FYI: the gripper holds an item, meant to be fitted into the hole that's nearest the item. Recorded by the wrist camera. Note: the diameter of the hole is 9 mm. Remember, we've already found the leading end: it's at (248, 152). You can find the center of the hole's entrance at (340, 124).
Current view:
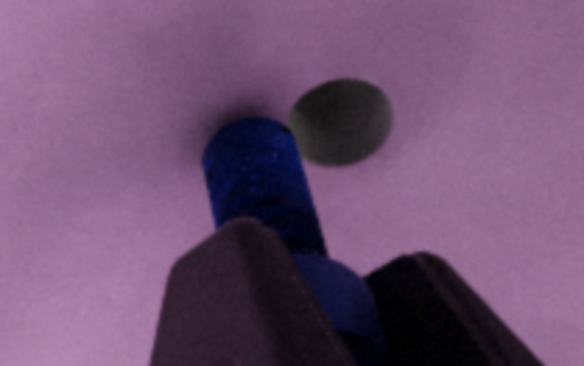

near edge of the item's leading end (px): (237, 115)
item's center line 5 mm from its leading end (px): (257, 189)
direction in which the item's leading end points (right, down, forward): [-0.16, -0.53, 0.83]
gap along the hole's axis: 1 mm
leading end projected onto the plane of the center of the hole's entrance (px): (247, 145)
